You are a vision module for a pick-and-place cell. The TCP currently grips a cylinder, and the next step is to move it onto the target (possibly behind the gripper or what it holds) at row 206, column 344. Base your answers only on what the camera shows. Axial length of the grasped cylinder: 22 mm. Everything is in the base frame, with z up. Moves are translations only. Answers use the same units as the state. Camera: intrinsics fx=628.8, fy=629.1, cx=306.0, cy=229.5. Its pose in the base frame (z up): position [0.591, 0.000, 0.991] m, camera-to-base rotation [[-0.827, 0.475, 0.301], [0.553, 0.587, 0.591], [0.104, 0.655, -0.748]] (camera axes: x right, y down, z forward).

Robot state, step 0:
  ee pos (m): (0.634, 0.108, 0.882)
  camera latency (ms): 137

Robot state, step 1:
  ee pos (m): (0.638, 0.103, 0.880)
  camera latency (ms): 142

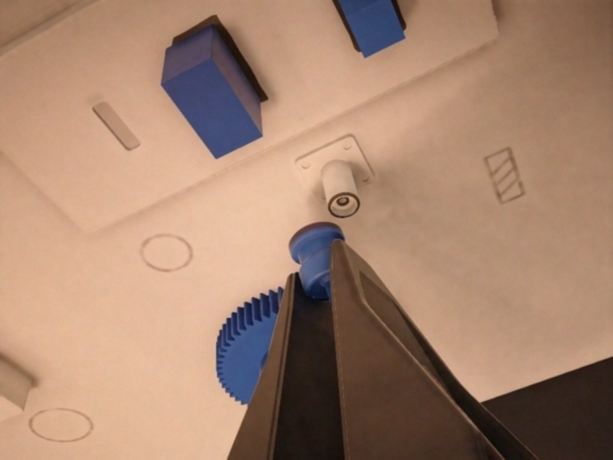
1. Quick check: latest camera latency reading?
142 ms
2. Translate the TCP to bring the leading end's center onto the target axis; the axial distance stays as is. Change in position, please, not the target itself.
(-0.010, -0.001, 0.000)
